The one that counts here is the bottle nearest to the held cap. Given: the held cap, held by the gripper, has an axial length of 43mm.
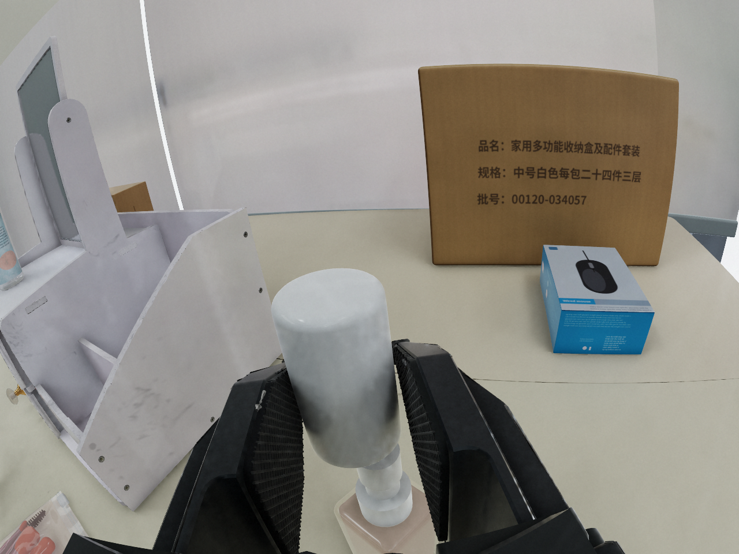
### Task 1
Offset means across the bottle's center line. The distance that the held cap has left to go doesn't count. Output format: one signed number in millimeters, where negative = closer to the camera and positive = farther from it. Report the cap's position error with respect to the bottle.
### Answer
-6.0
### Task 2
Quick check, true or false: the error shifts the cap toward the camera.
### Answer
True
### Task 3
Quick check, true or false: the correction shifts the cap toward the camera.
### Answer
False
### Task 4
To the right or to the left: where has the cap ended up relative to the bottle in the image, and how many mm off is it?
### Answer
To the left, 4.7 mm
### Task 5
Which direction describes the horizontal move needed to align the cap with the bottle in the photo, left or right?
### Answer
Right
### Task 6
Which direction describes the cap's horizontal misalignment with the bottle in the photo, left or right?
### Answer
Left
